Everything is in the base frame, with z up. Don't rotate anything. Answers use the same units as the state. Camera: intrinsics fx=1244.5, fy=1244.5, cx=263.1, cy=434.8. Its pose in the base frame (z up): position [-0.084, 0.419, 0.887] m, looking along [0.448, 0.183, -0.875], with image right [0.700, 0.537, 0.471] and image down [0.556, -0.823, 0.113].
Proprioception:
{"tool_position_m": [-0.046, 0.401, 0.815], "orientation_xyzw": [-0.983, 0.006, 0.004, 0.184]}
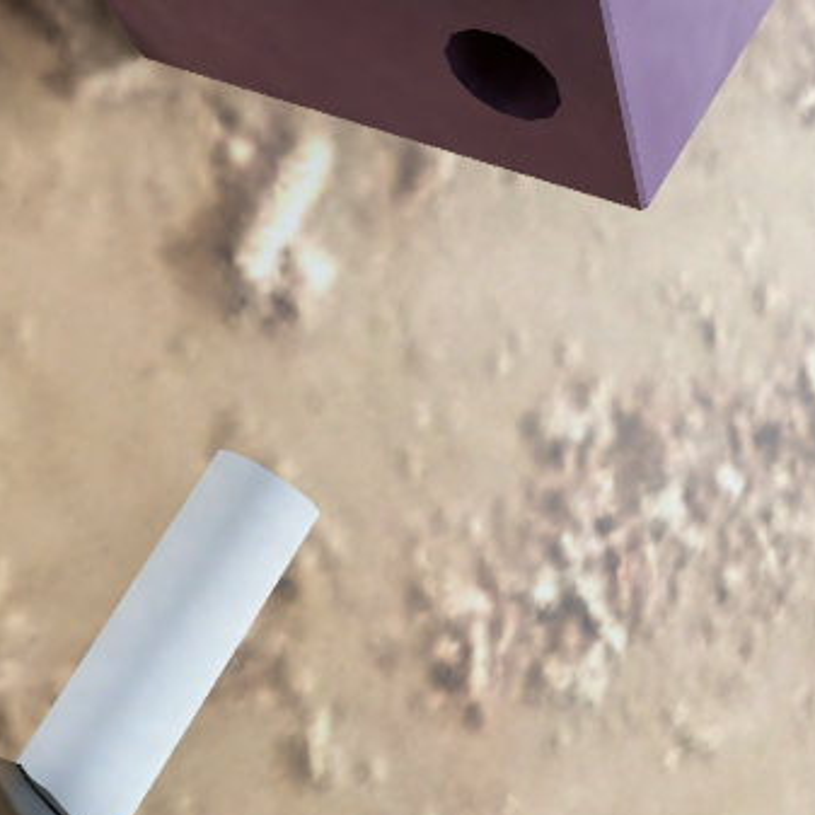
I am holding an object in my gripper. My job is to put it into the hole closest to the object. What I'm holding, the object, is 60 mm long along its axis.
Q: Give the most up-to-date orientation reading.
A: [-0.983, 0.006, 0.004, 0.184]
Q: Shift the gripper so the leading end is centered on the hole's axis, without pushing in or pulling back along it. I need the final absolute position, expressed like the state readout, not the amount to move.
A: [-0.047, 0.401, 0.814]
